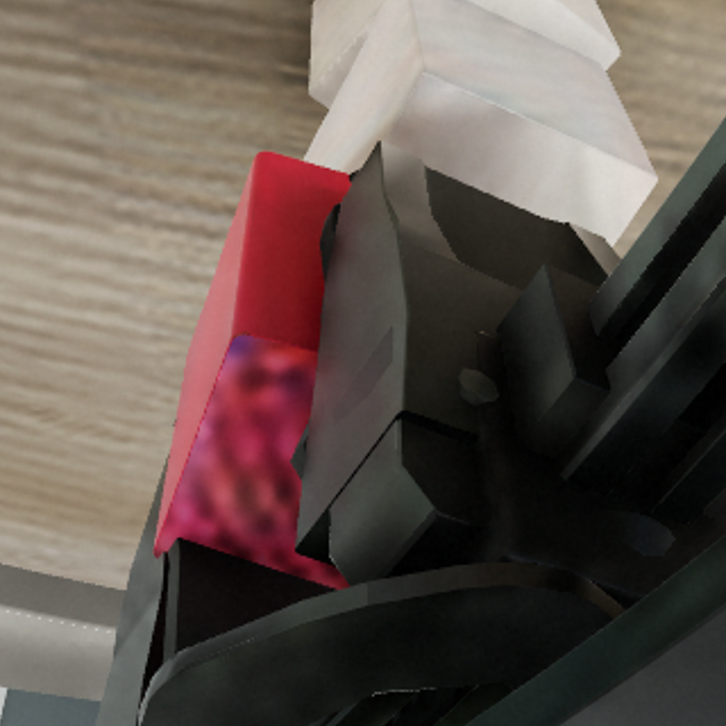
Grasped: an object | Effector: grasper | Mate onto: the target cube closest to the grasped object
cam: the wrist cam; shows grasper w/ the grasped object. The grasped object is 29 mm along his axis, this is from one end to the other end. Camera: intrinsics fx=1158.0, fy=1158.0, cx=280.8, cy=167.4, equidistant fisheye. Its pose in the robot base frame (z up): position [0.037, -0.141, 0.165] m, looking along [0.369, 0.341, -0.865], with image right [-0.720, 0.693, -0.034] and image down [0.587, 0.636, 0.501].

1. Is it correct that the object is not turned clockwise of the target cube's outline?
Yes

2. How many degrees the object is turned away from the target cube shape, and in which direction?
7° counterclockwise

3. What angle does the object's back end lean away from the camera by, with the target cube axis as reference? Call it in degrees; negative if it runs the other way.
0

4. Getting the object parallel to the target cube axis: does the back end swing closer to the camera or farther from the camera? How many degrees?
0 degrees

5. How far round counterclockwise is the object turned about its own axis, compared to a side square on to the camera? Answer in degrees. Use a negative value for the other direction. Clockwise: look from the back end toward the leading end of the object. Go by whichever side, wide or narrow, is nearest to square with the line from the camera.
-20

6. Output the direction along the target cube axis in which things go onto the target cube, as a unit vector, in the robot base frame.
[0.00, 0.00, -1.00]

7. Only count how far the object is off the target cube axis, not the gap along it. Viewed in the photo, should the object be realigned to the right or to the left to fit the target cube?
Right

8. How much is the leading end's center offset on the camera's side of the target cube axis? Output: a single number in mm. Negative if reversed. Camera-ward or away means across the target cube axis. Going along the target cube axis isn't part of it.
-2.2

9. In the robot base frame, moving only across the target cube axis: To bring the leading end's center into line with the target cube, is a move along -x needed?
Yes
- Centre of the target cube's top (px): (478, 239)
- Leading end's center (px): (349, 295)
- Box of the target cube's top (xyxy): [296, 71, 663, 378]
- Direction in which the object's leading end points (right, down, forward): [0.03, -0.50, 0.87]
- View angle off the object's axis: 36 degrees
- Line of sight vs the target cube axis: 34 degrees
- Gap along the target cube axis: 4.7 mm
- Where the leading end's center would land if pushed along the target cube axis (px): (348, 270)
